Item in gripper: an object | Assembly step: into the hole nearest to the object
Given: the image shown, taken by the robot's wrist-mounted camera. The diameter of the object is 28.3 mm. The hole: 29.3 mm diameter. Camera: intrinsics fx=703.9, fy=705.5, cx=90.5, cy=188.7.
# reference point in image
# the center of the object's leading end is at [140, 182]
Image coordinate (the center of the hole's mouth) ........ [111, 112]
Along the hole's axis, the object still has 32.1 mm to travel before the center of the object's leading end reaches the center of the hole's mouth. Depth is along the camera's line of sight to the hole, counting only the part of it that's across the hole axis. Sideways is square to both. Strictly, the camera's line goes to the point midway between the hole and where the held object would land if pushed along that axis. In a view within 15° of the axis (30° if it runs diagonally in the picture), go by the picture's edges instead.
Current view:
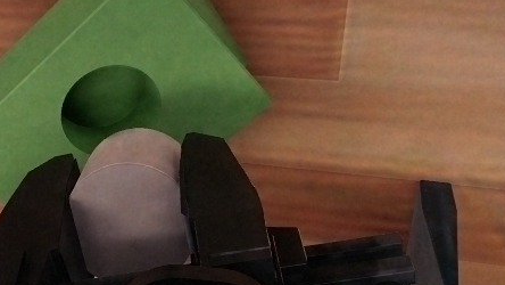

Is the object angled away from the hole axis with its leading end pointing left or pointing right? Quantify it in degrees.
Right, 12 degrees
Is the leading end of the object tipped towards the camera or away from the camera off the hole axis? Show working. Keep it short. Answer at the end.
Leading end at [140, 182]
20 mm back along its center line: [133, 211]
If it were straight, that would be at [162, 231]
The difference has a component of 25.1 px towards the camera
At about 3.39 px/mm, that's 25.1 / 3.39 = 7.4 mm
Its rear end leans asin(7.4 / 20) = 22° that way, so its leading end points away from the camera
=> Away
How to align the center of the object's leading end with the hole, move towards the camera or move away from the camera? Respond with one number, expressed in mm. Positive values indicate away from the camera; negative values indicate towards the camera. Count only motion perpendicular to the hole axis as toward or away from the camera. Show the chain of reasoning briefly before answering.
Leading end at [140, 182], hole at [111, 112]
Gap along the axis ≈ 32.1 mm
Pushed straight in, it lands at [112, 120]
Its miss has a component of 7.3 px away from the camera
Scale that way ≈ 3.0 px/mm
Offset = 7.3 / 3.0 = 2.4 mm
=> -2.4
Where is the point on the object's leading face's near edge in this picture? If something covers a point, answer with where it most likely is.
[121, 130]
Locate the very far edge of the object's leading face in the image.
[158, 233]
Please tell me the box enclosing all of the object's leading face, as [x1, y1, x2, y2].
[84, 127, 197, 235]
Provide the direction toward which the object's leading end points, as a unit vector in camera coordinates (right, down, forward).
[0.14, -0.33, 0.93]
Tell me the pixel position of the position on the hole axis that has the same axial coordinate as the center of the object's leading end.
[140, 174]
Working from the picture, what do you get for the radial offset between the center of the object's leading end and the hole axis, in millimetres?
2.6 mm
